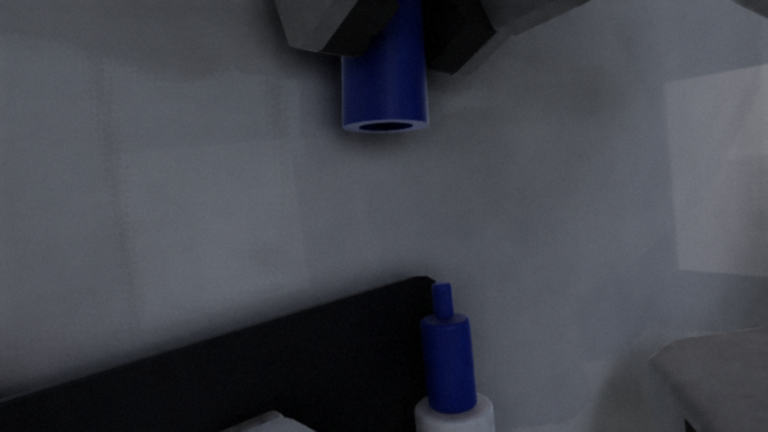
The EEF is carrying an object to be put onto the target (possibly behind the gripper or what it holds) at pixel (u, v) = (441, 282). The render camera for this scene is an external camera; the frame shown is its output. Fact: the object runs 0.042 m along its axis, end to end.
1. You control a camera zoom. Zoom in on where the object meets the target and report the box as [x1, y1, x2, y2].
[210, 0, 630, 420]
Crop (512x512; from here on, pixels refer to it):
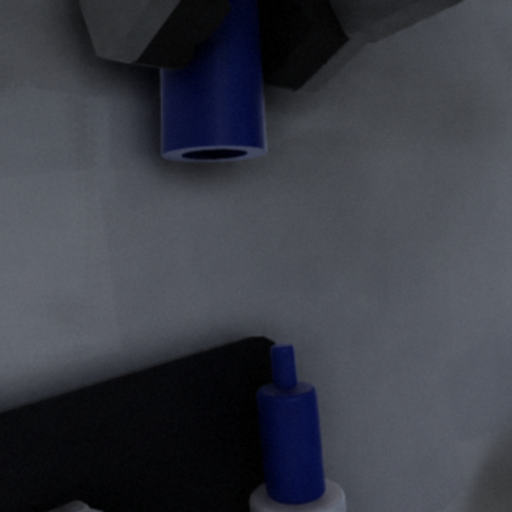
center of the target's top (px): (281, 344)
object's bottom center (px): (214, 154)
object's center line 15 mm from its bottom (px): (211, 71)
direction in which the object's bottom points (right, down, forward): [0.04, 1.00, 0.00]
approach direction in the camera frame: [0.13, 0.99, 0.10]
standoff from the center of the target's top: 35.4 mm
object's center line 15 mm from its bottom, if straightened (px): (203, 70)

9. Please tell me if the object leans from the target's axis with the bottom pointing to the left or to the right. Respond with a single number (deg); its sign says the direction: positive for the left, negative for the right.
+4.8

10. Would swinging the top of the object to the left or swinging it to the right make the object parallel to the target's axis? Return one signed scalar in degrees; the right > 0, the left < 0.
-4.8

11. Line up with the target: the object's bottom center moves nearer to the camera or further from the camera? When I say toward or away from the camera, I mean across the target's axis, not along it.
nearer

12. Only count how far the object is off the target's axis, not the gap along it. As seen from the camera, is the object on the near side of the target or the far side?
far

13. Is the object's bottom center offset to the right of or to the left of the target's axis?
left

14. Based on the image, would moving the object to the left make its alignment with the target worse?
Yes

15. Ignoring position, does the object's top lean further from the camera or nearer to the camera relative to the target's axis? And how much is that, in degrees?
5.7° further

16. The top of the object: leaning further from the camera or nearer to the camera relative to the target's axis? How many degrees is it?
5.7° further
